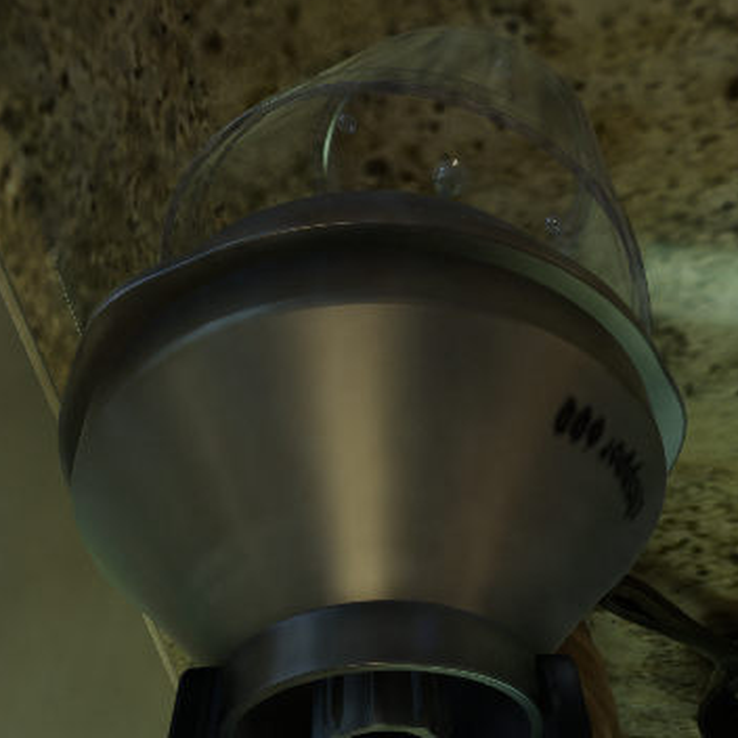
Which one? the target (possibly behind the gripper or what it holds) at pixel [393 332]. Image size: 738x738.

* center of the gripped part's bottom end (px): [373, 401]
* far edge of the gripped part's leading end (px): [325, 539]
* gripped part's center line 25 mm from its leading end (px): [375, 475]
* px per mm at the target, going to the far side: 2.8
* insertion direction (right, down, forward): [0.20, -0.62, 0.76]
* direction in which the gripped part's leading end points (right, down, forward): [-0.06, -0.64, 0.76]
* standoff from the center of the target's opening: 20 mm

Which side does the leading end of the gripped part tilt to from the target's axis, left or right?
left

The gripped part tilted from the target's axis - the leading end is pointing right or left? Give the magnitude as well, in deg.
15° left

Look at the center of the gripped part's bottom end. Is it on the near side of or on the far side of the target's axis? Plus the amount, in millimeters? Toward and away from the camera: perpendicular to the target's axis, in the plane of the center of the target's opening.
8 mm to the far side
